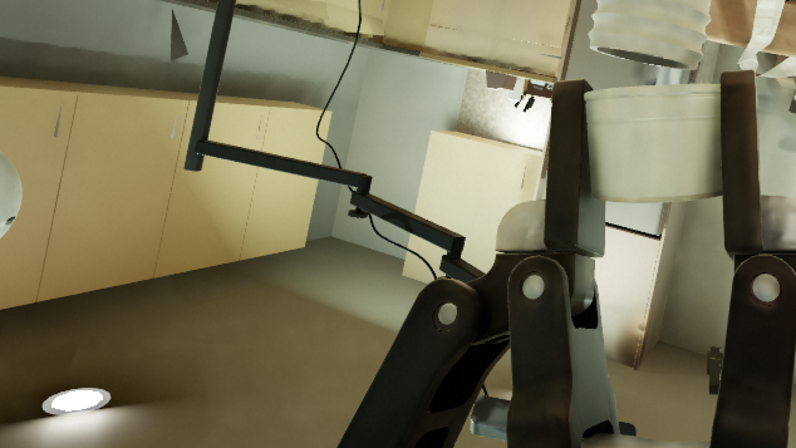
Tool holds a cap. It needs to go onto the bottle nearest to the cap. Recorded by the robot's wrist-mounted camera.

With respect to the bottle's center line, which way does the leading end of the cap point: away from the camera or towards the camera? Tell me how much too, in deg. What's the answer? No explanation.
1 degree away
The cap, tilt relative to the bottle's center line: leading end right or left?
Left
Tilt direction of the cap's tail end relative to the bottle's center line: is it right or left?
Right
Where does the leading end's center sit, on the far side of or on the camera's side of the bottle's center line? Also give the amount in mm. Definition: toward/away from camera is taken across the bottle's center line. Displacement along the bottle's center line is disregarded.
Hard to tell from this view: somewhere between 13 mm to the camera's side and 0 mm. A closer look or another angle would help.
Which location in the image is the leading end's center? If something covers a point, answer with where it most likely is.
(655, 90)
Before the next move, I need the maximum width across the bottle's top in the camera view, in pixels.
110
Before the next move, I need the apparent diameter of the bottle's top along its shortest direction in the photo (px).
10
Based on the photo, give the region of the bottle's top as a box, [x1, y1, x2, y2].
[589, 45, 697, 70]
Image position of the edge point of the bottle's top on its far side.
(642, 63)
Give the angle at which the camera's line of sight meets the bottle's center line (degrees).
85
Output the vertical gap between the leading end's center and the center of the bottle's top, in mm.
7
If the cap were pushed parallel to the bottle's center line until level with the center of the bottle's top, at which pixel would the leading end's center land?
(661, 60)
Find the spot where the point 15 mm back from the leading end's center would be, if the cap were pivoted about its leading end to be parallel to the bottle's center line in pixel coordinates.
(642, 155)
